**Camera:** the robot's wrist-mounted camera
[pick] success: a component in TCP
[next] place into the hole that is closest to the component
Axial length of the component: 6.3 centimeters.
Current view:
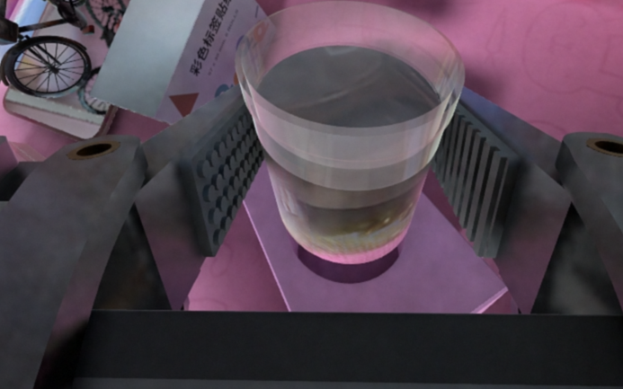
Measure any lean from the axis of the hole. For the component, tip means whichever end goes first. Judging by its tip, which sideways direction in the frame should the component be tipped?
Right
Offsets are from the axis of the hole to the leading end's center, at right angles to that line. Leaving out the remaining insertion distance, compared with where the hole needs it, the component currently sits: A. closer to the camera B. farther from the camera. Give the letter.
A
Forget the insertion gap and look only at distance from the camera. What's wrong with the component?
Too close to the camera.
